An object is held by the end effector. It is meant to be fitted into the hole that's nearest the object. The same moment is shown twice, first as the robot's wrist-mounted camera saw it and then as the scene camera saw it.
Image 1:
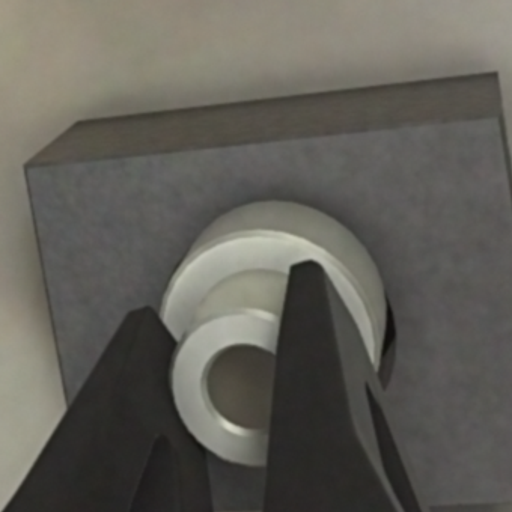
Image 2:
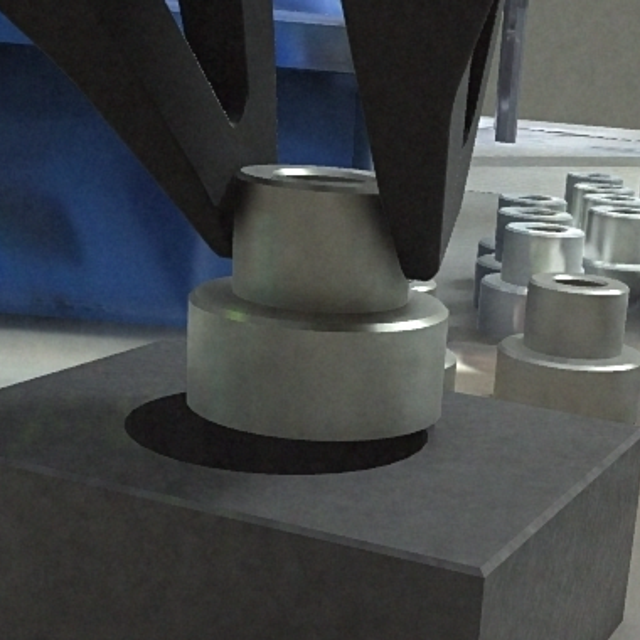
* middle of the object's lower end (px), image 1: (280, 302)
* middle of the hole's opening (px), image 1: (276, 332)
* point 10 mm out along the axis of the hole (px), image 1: (264, 364)
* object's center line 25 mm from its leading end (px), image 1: (249, 386)
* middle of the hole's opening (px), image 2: (278, 426)
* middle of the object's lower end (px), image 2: (315, 403)
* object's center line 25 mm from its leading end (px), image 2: (325, 184)
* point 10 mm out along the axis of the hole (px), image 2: (282, 340)
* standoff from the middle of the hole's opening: 2.0 mm
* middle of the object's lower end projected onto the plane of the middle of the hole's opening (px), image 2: (314, 419)
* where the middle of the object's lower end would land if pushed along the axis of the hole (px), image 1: (283, 297)
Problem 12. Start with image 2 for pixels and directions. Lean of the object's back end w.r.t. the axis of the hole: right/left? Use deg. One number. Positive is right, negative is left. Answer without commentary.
0
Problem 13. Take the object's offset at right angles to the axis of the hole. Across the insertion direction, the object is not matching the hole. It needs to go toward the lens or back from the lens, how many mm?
Toward the lens, 3.6 mm.
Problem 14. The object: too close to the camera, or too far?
Too far
